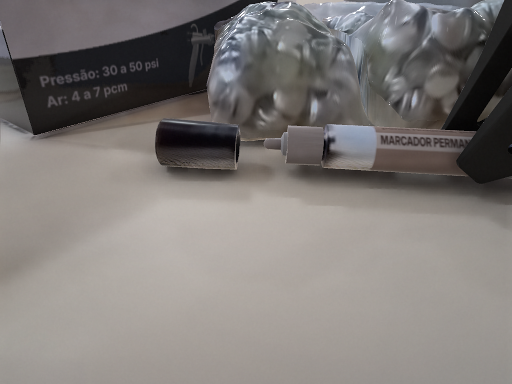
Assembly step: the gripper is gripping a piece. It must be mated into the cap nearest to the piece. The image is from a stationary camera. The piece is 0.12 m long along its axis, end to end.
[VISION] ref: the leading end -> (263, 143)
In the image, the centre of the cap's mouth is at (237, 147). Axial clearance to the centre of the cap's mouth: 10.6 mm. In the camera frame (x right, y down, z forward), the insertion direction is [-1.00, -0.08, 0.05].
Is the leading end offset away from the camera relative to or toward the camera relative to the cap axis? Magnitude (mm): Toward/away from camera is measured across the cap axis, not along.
Unclear from this view: somewhere between 12.0 mm toward and 4.0 mm away. A closer look or another angle would help.
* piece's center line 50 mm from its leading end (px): (385, 150)

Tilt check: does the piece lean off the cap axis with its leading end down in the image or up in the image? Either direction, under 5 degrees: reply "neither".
neither
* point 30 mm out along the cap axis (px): (310, 153)

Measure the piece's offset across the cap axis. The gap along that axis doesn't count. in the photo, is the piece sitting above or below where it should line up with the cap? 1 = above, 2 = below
1
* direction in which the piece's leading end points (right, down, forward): [-1.00, -0.06, 0.04]

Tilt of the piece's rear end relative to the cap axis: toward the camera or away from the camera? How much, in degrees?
away, 0.7 degrees
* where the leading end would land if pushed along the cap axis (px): (238, 141)
